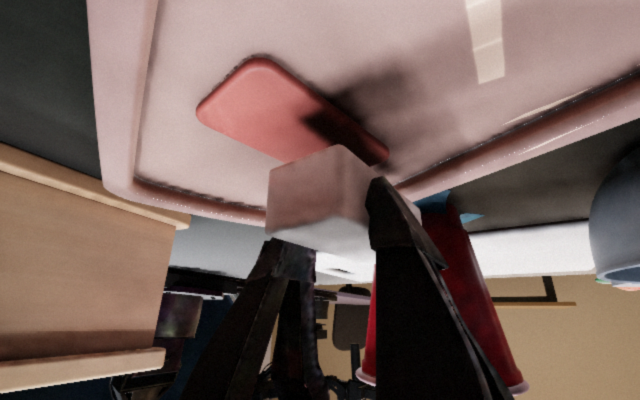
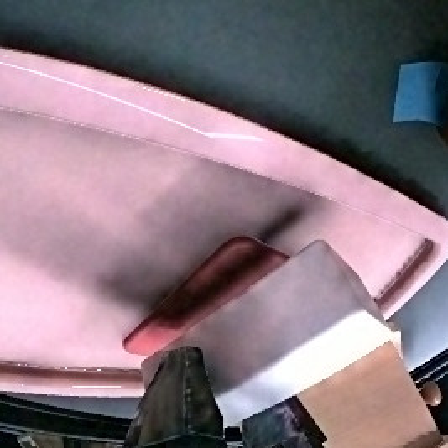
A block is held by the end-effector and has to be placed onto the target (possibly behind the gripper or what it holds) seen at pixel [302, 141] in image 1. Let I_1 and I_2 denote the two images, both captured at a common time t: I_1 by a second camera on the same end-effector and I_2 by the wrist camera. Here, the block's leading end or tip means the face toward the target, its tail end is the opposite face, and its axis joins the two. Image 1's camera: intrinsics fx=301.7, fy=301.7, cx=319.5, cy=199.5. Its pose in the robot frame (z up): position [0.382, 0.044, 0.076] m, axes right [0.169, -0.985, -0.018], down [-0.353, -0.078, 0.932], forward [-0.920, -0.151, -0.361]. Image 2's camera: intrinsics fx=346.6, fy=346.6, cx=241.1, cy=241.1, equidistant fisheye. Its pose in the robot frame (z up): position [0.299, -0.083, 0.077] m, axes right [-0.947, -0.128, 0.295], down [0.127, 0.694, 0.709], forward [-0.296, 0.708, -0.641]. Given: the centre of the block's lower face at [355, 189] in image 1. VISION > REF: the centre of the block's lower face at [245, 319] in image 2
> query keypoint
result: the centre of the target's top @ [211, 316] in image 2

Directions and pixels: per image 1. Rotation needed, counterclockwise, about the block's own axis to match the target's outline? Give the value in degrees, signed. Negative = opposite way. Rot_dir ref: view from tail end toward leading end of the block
7
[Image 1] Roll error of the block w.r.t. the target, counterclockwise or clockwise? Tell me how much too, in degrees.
Clockwise, 7°
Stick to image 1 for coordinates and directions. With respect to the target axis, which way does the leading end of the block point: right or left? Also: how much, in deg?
Left, 1°
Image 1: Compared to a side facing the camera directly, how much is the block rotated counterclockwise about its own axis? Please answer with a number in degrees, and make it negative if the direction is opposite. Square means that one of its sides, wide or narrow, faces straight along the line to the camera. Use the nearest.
29
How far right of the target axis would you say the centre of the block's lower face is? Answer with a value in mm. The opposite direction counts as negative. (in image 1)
22.1
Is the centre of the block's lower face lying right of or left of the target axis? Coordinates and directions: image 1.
Right
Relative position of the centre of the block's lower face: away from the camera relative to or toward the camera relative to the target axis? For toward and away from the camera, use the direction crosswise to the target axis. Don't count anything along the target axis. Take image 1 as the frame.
Away
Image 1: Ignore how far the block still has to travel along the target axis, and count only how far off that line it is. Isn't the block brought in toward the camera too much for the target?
No
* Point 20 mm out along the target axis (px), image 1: [300, 185]
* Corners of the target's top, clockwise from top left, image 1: [186, 119], [256, 56], [396, 159], [326, 184]
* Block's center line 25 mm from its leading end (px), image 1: [357, 248]
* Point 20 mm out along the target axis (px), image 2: [225, 361]
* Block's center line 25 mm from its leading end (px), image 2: [271, 390]
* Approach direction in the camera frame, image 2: [-0.30, -0.71, 0.64]
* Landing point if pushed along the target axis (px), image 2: [230, 278]
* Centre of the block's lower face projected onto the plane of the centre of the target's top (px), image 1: [354, 153]
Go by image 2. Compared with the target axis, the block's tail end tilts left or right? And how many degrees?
Left, 1°
